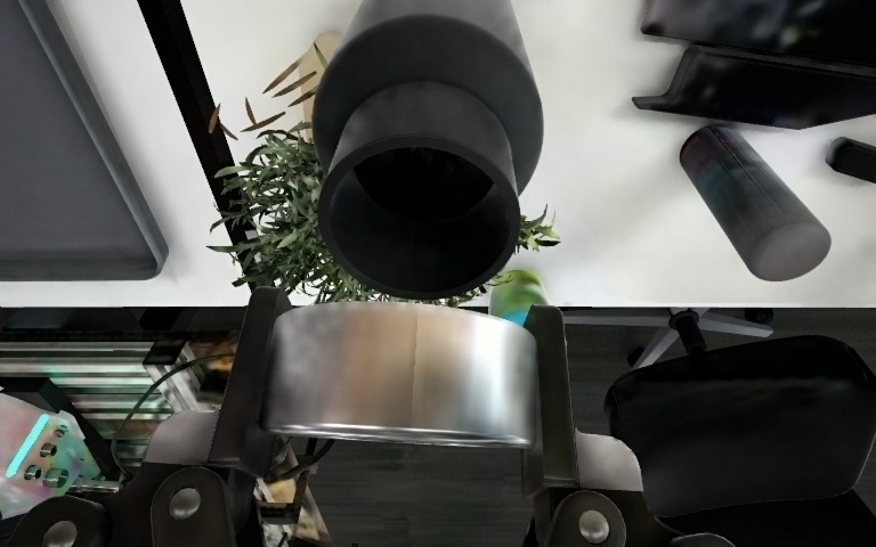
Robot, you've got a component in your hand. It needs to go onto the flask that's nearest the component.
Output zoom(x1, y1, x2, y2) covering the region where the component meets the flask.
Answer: zoom(220, 60, 670, 510)
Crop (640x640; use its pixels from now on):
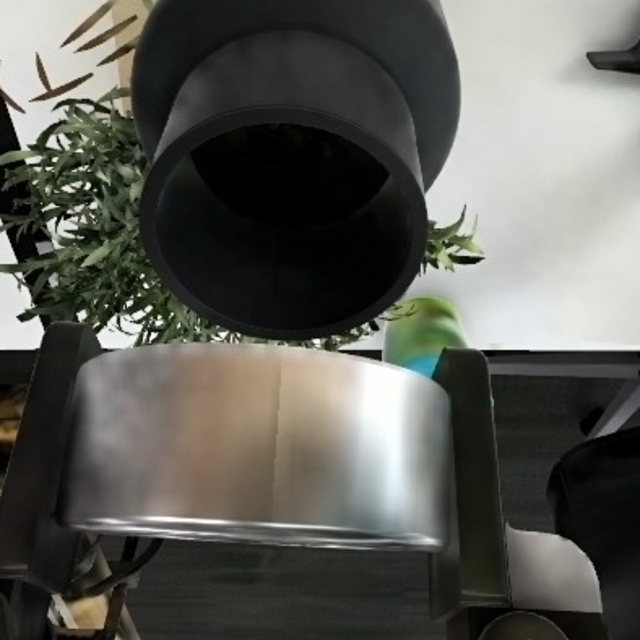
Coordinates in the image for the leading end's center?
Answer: [265, 391]
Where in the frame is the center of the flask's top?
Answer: [283, 239]
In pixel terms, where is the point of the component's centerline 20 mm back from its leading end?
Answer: [255, 523]
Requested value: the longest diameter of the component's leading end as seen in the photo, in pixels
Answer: 372 px
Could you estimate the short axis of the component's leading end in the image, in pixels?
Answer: 80 px
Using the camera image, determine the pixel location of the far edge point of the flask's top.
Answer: [272, 342]
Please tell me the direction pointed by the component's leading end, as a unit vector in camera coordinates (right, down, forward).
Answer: [0.05, -0.94, 0.33]
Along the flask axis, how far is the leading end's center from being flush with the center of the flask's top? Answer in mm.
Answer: 23 mm
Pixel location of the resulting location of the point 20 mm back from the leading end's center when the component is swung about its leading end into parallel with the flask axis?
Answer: [253, 501]
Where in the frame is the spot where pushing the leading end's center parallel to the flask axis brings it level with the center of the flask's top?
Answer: [275, 296]
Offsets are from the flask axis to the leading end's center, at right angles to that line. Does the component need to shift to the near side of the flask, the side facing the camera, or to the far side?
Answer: near
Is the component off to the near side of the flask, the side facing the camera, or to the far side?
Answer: far
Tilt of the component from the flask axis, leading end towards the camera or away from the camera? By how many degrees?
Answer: Towards, 29°
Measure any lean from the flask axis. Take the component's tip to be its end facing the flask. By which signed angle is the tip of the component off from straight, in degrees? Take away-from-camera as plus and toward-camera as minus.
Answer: -29°
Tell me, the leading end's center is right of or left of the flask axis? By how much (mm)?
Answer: 0 mm
